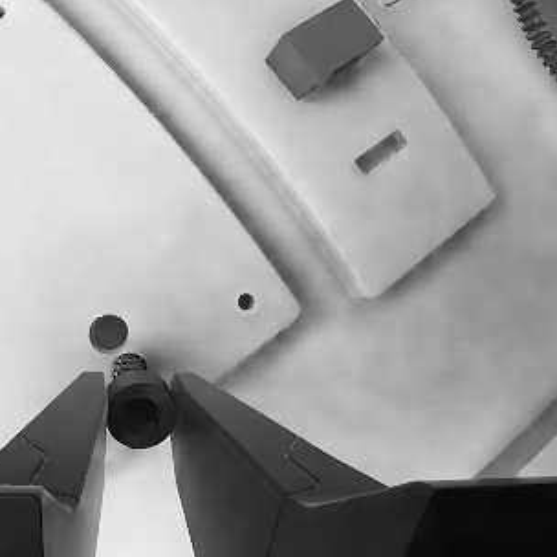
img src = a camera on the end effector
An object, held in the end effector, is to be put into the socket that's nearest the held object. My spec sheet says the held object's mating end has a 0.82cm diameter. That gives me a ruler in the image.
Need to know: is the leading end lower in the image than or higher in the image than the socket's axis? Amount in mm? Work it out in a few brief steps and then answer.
Leading end at (128, 370), socket at (109, 334)
Gap along the axis ≈ 1.8 mm
Pushed straight in, it lands at (128, 368)
Its miss has a component of 34.7 px toward the bottom of the picture
Scale that way ≈ 4.44 px/mm
Offset = 34.7 / 4.44 = 7.8 mm
So: lower, 7.8 mm
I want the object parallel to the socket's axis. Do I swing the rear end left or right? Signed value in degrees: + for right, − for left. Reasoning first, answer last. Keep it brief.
Leading end at (128, 370)
20 mm back along its center line: (137, 401)
If it were straight, that would be at (133, 384)
The difference has a component of 4.7 px right
At about 5.3 px/mm, that's 4.7 / 5.3 = 0.9 mm
Its rear end leans asin(0.9 / 20) = 3° that way, so its leading end points left
So: -3
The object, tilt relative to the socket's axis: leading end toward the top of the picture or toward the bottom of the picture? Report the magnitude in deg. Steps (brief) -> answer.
Leading end at (128, 370)
20 mm back along its center line: (137, 401)
If it were straight, that would be at (133, 384)
The difference has a component of 17.4 px toward the bottom of the picture
At about 5.23 px/mm, that's 17.4 / 5.23 = 3.3 mm
Its rear end leans asin(3.3 / 20) = 9° that way, so its leading end points toward the top of the picture
So: up, 9 degrees
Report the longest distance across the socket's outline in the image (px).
40 px
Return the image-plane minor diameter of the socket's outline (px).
39 px
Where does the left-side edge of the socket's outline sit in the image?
(89, 334)
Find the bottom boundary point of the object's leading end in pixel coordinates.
(128, 387)
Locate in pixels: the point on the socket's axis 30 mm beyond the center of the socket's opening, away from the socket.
(110, 346)
